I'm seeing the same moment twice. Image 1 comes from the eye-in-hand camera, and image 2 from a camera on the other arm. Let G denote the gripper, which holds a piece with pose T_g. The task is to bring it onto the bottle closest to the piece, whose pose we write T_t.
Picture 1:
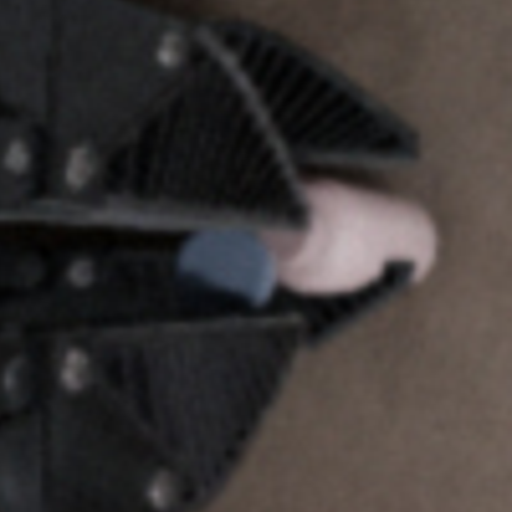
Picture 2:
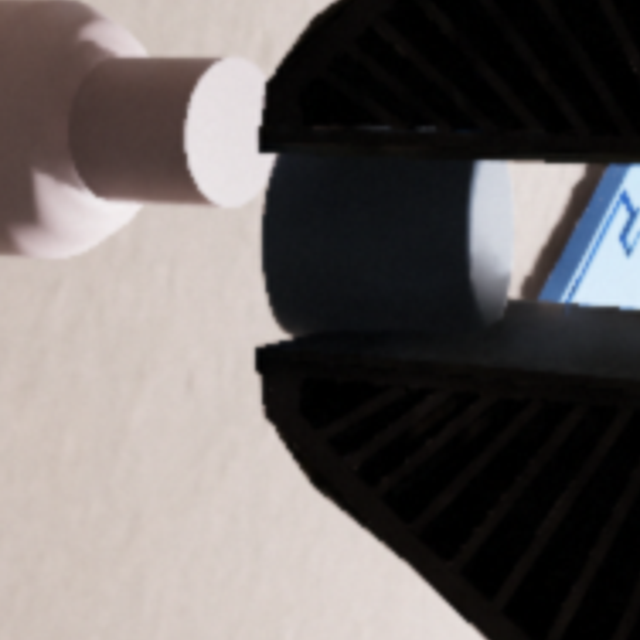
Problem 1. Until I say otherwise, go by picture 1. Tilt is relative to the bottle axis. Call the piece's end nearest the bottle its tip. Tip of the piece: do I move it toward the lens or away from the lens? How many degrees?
Toward the lens, 17°
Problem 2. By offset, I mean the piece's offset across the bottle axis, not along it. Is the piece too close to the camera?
No.
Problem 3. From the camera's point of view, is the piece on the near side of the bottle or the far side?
The far side.
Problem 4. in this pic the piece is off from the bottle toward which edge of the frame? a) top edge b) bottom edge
b
